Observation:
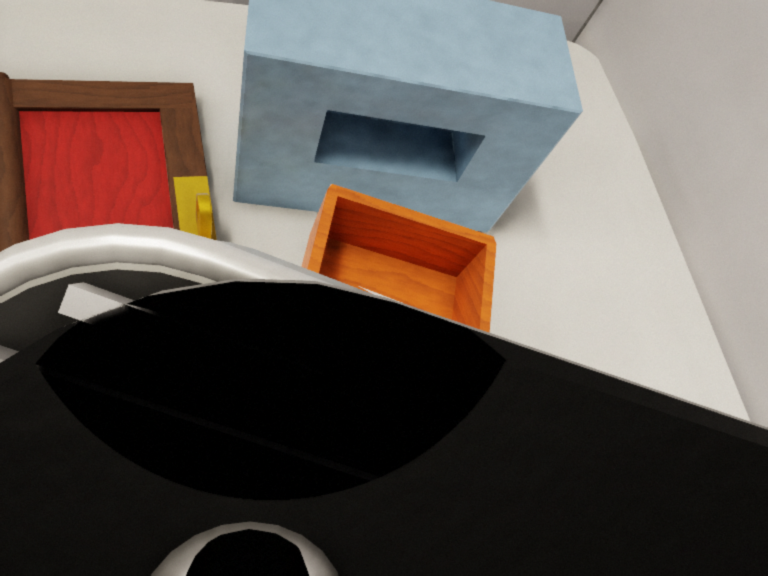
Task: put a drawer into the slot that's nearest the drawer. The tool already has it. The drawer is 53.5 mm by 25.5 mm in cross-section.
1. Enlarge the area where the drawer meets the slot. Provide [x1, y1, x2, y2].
[200, 30, 510, 340]
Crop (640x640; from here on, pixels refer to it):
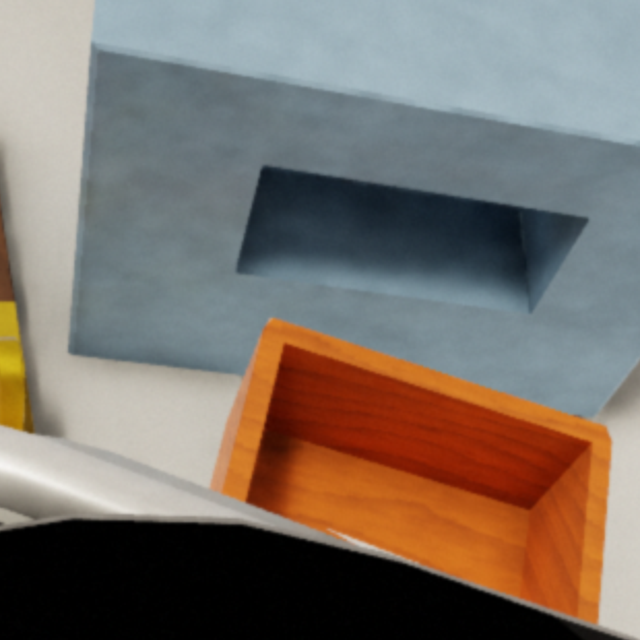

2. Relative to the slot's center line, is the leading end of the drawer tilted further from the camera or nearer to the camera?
further

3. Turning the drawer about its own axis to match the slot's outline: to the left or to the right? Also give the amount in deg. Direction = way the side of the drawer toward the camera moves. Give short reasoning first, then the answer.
Across its leading end, its midline runs from (250, 361) to (574, 464)
Matched to the slot, that would run from (249, 366) to (577, 460)
So it's rolled about 3° to the right
Answer: 3° left

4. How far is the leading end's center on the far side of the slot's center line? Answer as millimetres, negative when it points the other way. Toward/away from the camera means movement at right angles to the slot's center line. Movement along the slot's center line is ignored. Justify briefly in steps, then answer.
Leading end at (417, 414), slot at (408, 246)
Gap along the axis ≈ 37.3 mm
Pushed straight in, it lands at (407, 222)
Its miss has a component of 23.8 px nearer to the camera
Scale that way ≈ 3.92 px/mm
Offset = 23.8 / 3.92 = 6.1 mm
Answer: -6.1

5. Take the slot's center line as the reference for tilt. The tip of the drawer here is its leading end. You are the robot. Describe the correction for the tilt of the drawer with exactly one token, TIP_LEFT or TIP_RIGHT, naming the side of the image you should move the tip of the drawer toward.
TIP_LEFT

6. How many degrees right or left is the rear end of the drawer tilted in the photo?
10° left.

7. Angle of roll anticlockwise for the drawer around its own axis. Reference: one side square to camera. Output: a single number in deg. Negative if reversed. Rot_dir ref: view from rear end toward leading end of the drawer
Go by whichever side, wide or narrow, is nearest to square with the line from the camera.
-14
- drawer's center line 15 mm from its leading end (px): (402, 497)
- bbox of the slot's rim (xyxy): [234, 165, 590, 314]
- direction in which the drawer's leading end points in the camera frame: [0.15, -0.86, 0.48]
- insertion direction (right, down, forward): [-0.03, -0.89, 0.45]
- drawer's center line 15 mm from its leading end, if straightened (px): (421, 501)
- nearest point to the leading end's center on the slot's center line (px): (418, 434)
